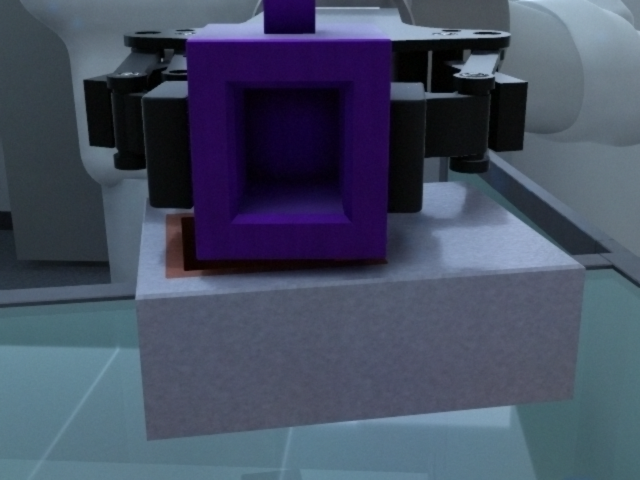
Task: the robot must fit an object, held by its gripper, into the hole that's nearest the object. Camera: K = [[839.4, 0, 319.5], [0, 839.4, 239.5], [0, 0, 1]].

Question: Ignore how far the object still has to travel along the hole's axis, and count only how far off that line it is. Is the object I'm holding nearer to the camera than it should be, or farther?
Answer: It's nearer than it should be.
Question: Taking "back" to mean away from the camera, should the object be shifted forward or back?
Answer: back
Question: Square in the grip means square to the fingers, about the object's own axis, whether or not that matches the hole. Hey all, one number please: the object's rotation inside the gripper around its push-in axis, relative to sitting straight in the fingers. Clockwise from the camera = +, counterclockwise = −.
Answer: -5°
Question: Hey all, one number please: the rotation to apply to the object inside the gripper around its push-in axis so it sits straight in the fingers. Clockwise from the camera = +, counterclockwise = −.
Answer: 5°
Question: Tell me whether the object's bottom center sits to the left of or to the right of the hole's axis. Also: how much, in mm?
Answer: Right, 4.6 mm
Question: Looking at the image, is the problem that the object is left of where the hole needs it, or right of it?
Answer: It's right of it.
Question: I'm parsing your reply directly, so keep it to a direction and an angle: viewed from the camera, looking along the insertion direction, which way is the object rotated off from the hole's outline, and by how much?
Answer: clockwise 9°
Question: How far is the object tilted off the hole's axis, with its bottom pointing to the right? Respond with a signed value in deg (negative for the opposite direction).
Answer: 0
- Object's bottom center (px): (292, 230)
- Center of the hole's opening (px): (267, 236)
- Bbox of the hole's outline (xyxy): [181, 208, 367, 271]
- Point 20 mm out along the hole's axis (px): (263, 128)
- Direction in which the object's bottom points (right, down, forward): [0.00, 0.95, 0.32]
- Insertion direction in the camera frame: [0.01, 0.95, 0.32]
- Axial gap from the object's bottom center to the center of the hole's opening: 3.1 mm
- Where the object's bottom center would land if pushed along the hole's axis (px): (292, 246)
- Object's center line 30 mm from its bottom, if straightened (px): (289, 55)
